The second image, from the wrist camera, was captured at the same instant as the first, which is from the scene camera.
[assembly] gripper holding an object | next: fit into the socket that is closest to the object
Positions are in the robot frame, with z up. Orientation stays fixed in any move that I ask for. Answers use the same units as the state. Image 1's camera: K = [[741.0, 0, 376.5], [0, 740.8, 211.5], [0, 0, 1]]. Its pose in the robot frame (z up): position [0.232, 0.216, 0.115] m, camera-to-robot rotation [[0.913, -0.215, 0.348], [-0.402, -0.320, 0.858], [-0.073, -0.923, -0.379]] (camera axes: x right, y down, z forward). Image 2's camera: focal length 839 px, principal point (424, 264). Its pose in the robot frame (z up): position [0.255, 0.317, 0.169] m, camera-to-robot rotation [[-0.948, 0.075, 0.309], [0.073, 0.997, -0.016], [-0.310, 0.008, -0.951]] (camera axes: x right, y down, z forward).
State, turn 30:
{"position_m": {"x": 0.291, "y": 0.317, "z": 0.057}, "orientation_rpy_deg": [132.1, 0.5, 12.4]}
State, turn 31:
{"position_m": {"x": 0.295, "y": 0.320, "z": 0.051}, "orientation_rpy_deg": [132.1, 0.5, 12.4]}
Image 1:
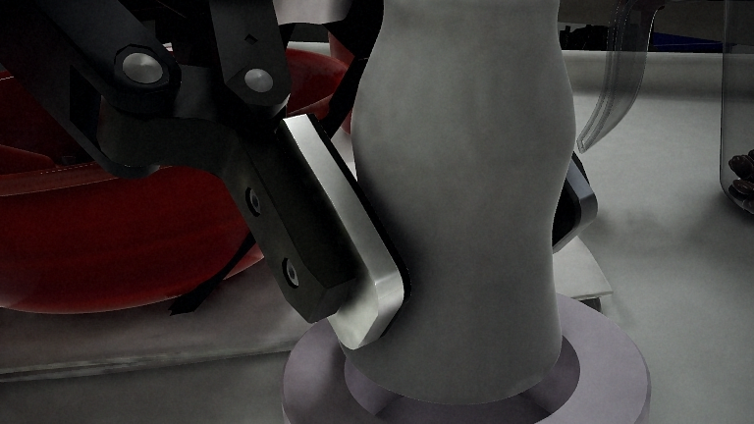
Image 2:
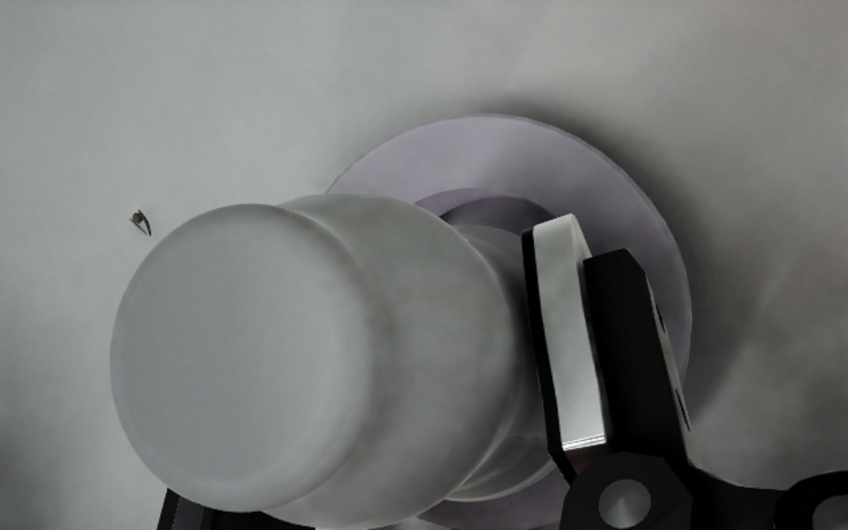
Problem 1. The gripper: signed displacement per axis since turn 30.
{"x": 0.004, "y": 0.003, "z": -0.006}
